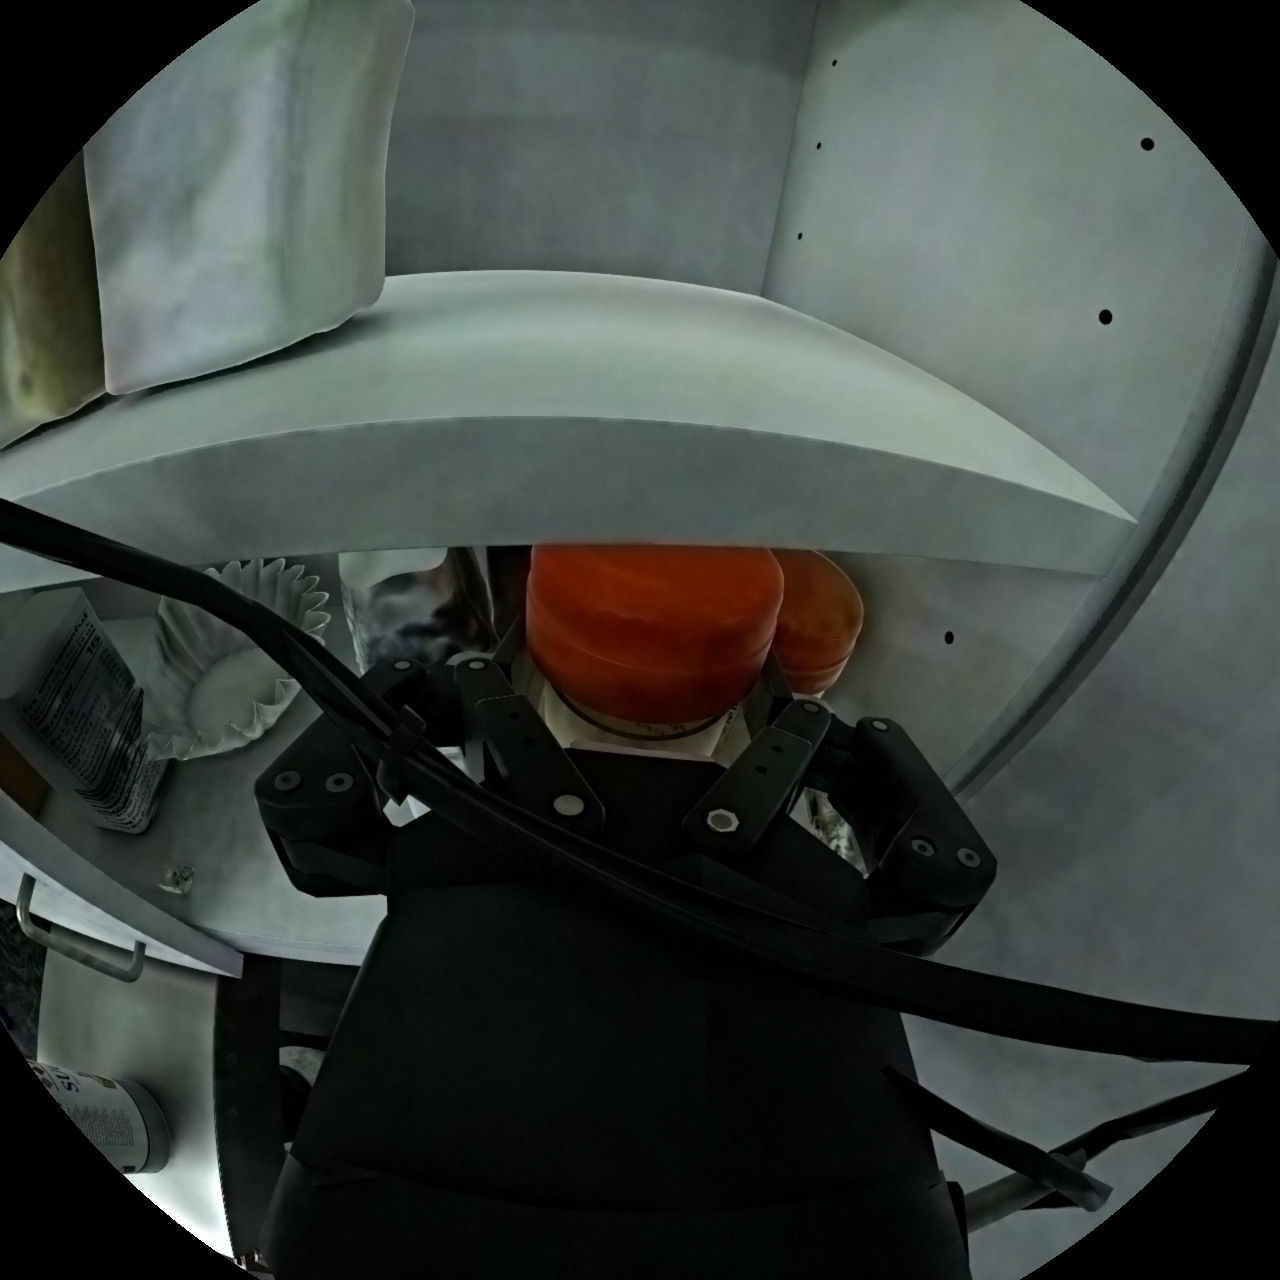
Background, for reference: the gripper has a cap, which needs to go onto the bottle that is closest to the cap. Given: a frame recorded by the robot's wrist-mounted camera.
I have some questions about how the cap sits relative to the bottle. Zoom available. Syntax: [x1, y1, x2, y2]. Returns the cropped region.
[460, 530, 810, 880]
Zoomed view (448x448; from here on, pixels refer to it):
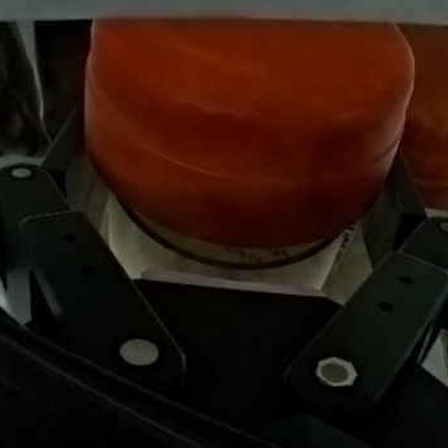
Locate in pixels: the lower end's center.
(237, 136)
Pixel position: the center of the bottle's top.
(234, 163)
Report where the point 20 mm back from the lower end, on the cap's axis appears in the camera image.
(250, 66)
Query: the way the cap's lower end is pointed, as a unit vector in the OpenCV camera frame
[-0.14, 0.79, 0.60]
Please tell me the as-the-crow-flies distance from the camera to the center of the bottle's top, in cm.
17.7 cm
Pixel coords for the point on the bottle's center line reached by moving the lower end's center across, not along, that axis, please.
(242, 118)
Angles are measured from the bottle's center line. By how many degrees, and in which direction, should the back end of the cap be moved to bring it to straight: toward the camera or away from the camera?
7°, toward the camera
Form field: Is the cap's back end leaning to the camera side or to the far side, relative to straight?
The back end leans 7° to the far side.
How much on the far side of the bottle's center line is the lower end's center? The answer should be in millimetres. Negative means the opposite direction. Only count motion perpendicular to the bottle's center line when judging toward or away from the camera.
-7
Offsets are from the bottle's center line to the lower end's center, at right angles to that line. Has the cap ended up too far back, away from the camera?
No
